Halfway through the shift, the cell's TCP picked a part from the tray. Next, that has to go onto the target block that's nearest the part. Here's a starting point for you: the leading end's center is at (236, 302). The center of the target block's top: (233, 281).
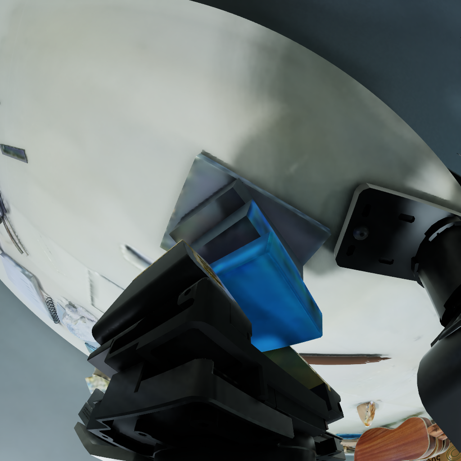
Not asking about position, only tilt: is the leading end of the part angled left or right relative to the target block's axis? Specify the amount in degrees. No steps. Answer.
Right, 1 degree
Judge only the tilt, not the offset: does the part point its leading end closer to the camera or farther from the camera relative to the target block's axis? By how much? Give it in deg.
0 degrees
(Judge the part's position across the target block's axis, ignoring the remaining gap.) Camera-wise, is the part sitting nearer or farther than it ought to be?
farther
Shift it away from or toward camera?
Toward
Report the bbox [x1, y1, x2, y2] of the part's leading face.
[156, 230, 328, 343]
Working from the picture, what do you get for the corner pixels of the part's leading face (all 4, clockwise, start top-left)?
(156, 289), (271, 230), (328, 311), (215, 343)
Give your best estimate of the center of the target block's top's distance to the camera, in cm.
16.2 cm
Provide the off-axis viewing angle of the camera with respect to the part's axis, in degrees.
50 degrees
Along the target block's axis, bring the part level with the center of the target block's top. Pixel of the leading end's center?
(240, 288)
